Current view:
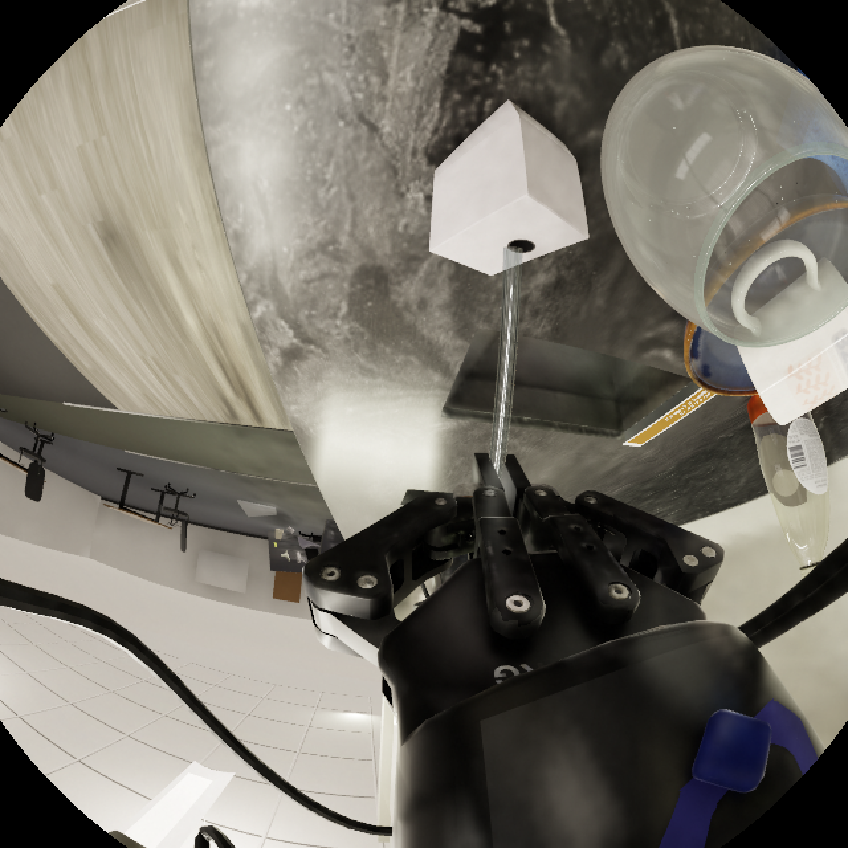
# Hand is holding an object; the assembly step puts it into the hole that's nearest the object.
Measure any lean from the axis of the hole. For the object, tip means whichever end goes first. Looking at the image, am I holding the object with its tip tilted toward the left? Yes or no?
No

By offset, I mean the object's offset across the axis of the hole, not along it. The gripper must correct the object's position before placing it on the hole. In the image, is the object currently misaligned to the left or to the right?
To the left

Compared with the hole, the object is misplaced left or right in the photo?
Left

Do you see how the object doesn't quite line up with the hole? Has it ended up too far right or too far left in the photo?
It's ended up too far left.

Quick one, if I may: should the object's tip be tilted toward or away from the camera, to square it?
Away

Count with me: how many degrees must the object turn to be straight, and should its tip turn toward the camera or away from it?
23 degrees, away from the camera.

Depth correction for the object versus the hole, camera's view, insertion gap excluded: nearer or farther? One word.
farther

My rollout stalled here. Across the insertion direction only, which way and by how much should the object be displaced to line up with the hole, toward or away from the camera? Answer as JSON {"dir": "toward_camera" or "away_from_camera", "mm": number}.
{"dir": "away_from_camera", "mm": 5.4}
